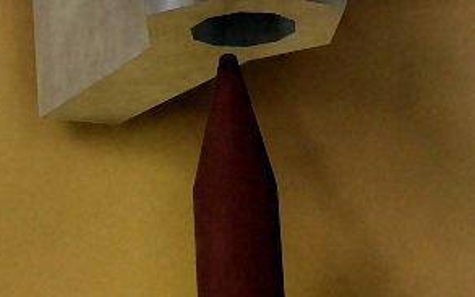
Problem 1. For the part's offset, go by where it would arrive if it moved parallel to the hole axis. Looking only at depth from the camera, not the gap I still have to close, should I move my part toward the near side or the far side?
Toward the near side.

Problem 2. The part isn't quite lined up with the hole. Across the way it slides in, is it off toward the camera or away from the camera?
away

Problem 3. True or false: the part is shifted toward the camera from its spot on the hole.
False

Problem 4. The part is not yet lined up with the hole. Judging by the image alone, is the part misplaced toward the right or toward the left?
Toward the left

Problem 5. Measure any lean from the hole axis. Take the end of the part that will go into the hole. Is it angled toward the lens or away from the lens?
Away from the lens

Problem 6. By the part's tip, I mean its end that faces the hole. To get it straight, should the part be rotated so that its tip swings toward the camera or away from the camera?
Toward the camera
